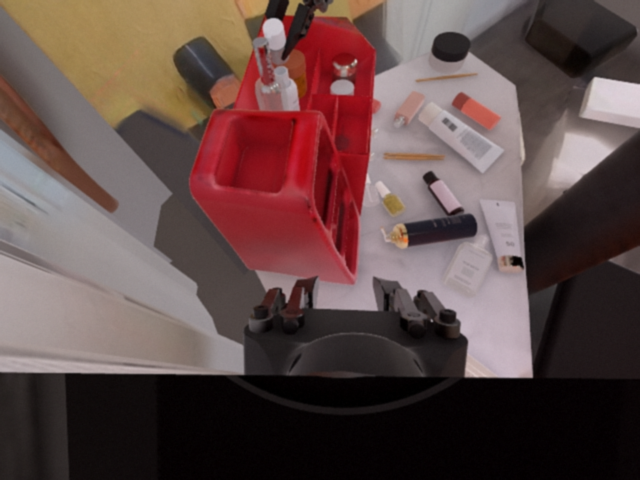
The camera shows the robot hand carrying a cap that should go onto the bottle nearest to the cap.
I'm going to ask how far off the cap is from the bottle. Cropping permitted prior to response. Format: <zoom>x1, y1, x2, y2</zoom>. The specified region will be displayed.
<zoom>220, 0, 340, 120</zoom>
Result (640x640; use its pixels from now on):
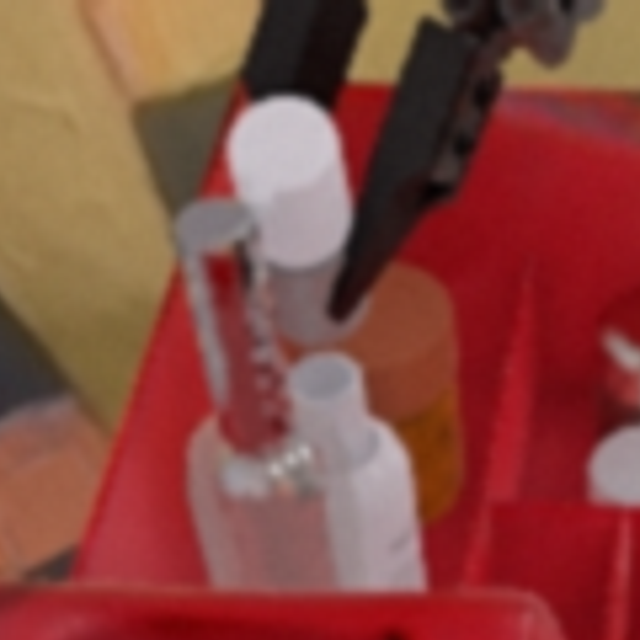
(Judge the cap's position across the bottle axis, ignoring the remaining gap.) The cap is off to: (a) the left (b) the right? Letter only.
b
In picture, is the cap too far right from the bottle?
Yes
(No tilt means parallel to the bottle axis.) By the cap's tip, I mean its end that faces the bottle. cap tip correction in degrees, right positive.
-2.7
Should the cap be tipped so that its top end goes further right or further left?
right
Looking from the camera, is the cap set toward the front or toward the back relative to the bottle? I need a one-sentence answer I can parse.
It is set toward the front.
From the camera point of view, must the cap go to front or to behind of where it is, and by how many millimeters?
To behind, 3.3 mm
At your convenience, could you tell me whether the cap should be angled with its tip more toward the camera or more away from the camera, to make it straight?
Toward
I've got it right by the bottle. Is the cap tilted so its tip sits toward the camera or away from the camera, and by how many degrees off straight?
Tip away from the camera, 16.4°
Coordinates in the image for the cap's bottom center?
(318, 302)
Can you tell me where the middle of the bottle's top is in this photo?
(321, 378)
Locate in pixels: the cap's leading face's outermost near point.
(326, 348)
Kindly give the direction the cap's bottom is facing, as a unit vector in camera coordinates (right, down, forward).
[0.04, 0.16, 0.99]
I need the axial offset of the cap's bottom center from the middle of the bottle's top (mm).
21.2
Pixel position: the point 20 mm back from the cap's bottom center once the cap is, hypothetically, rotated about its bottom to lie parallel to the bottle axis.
(303, 216)
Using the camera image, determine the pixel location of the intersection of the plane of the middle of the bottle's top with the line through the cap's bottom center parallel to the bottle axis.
(332, 385)
